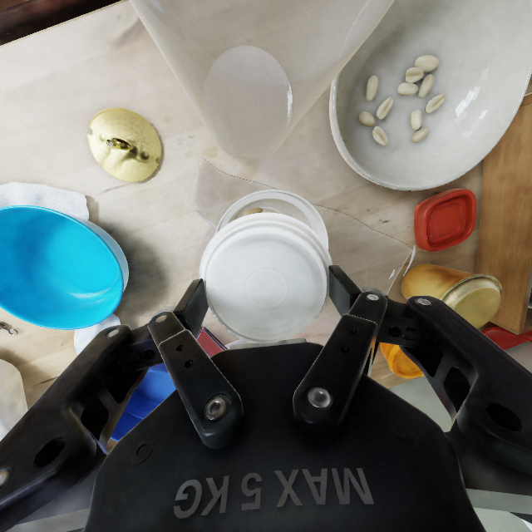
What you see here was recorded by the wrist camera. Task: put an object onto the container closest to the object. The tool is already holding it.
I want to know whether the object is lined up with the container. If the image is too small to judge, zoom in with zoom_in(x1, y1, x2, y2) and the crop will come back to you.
zoom_in(110, 70, 390, 350)
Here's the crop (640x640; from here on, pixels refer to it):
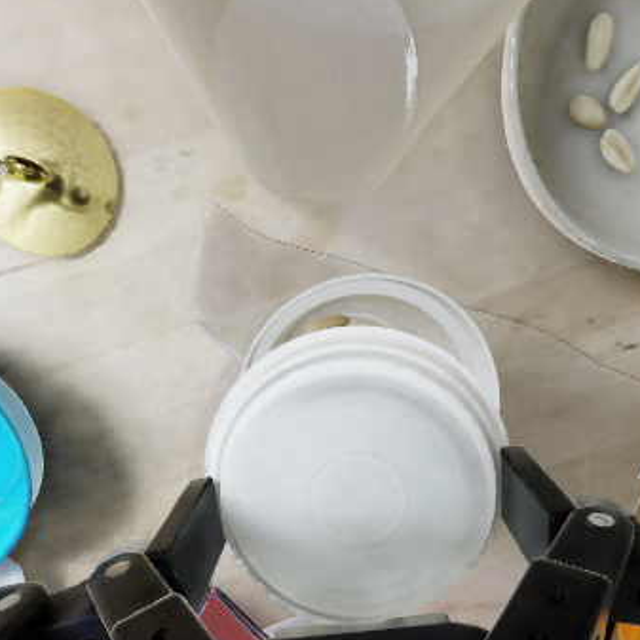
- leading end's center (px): [356, 488]
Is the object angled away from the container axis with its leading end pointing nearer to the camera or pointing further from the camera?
further
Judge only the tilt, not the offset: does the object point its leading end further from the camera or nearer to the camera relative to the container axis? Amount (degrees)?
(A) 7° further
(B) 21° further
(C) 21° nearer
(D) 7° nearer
A
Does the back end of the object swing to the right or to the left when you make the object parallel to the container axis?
right
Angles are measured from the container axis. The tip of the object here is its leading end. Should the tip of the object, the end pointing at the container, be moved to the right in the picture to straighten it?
No
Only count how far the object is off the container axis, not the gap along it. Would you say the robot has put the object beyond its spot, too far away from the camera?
Yes
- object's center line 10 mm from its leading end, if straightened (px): [360, 502]
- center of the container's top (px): [371, 419]
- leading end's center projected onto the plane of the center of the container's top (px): [351, 465]
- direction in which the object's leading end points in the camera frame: [0.00, -0.26, 0.97]
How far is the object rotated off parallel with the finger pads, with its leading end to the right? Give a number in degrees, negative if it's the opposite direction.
0
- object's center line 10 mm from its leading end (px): [356, 499]
